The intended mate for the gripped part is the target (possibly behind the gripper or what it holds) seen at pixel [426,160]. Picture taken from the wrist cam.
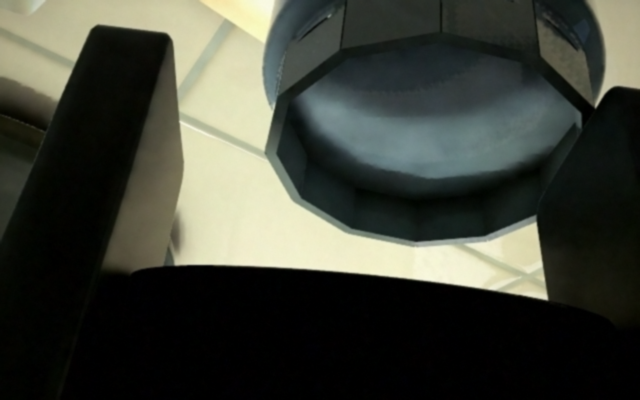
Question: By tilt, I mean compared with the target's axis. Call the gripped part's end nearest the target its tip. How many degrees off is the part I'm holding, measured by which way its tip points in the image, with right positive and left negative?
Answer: 2°

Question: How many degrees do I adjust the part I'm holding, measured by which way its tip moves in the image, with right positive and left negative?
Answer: -2°

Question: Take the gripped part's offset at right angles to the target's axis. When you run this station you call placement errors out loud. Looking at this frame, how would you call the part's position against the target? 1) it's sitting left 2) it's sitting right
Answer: 1

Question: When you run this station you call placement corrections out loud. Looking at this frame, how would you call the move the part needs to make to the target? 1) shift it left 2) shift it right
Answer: 2

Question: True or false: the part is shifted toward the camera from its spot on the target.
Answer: True

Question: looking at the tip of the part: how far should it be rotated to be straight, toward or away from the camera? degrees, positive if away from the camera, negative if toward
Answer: +22°
